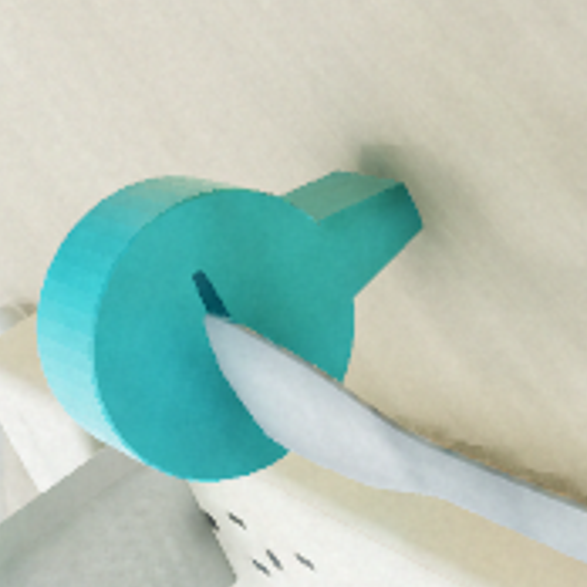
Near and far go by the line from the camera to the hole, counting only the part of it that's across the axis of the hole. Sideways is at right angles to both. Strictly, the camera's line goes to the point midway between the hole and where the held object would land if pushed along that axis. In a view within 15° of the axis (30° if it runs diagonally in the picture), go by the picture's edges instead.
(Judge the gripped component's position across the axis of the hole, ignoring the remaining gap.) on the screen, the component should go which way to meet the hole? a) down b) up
b
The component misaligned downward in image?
Yes
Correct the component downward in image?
No
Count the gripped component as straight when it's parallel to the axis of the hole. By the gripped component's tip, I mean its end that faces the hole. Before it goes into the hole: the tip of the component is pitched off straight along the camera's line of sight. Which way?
Away from the lens
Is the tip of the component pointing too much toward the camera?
No
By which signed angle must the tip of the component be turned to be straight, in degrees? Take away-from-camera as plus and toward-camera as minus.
-4°
